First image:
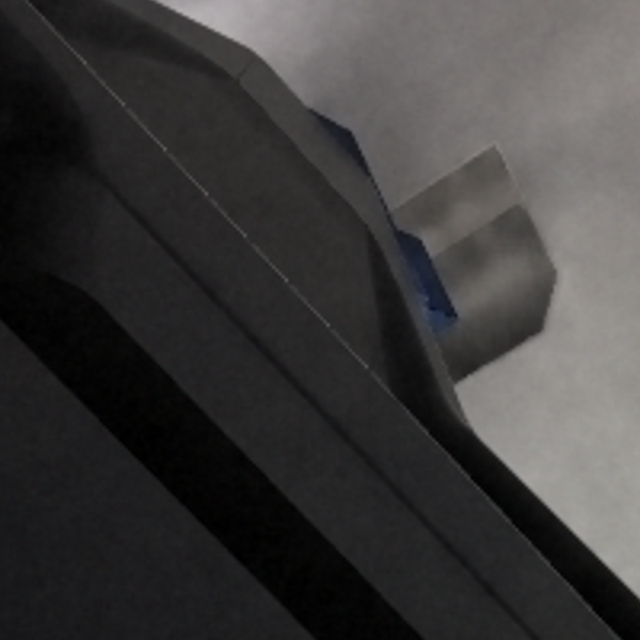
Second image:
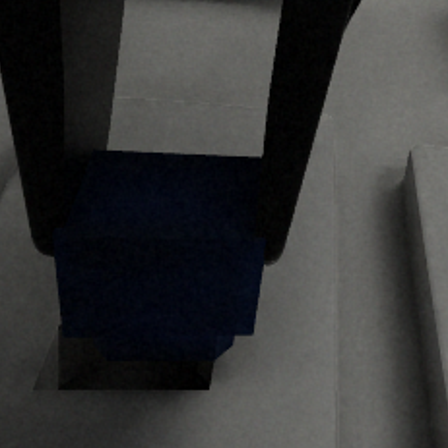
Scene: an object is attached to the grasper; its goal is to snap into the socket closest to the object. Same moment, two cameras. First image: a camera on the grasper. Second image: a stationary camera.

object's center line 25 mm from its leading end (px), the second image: (171, 198)
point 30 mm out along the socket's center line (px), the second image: (140, 165)
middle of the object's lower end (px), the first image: (323, 335)
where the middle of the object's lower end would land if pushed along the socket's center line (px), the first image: (348, 341)
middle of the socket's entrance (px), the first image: (399, 310)
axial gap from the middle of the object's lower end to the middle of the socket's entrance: 3.3 mm
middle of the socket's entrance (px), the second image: (134, 348)

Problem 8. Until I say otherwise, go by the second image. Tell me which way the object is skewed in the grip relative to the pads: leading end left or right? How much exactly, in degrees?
left, 1°

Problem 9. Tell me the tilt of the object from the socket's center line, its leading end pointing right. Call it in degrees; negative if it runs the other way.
1
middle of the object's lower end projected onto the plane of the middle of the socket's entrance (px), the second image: (166, 349)

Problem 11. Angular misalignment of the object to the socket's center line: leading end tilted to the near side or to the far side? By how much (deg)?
far side, 6°
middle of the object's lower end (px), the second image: (167, 331)
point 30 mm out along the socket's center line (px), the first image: (149, 246)

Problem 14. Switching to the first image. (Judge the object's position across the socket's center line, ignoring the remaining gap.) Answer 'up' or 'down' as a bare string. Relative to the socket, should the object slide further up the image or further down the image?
up

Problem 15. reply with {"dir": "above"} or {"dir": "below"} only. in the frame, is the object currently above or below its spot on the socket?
{"dir": "below"}

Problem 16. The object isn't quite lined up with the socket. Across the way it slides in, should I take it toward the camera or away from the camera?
toward
